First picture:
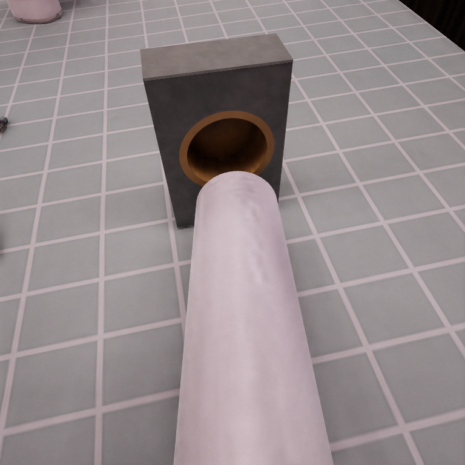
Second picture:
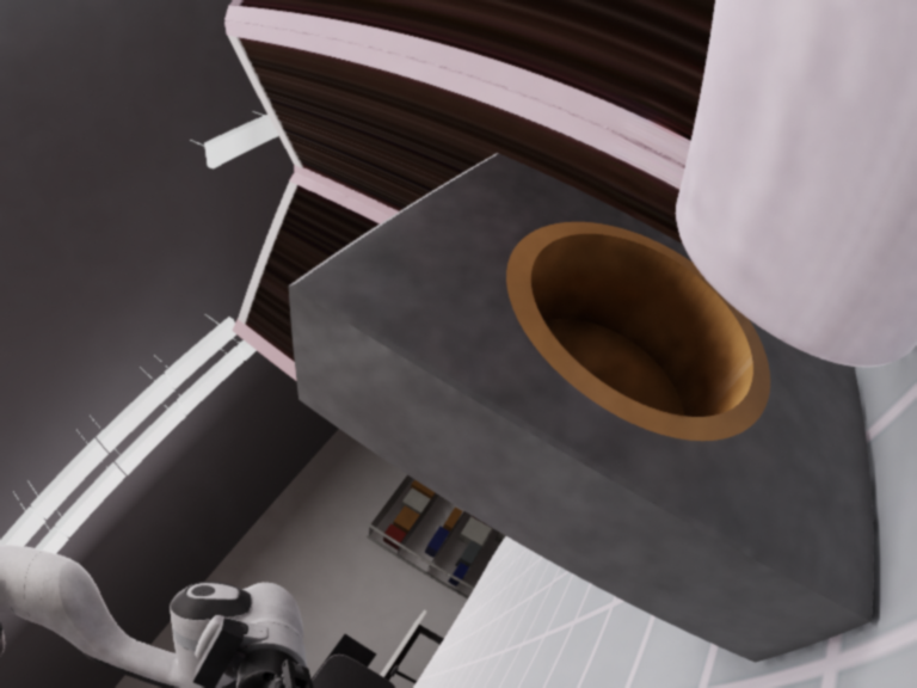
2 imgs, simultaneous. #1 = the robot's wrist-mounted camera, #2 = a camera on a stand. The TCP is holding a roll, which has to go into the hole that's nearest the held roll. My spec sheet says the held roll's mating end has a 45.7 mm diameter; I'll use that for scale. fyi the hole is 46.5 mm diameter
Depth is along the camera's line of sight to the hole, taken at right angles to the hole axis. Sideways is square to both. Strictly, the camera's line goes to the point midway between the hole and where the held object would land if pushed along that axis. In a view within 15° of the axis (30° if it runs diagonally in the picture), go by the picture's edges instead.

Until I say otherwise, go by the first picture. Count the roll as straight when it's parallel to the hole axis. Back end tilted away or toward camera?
toward
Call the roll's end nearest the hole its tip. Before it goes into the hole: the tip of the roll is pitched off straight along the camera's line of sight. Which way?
Away from the lens
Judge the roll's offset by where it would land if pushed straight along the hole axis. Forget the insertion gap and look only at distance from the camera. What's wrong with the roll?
Too far from the camera.
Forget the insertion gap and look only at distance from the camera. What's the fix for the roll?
Move it toward the camera.
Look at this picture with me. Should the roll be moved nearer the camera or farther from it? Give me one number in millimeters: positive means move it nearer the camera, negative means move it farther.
+17 mm
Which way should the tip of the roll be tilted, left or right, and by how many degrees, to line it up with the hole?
Left, 7 degrees
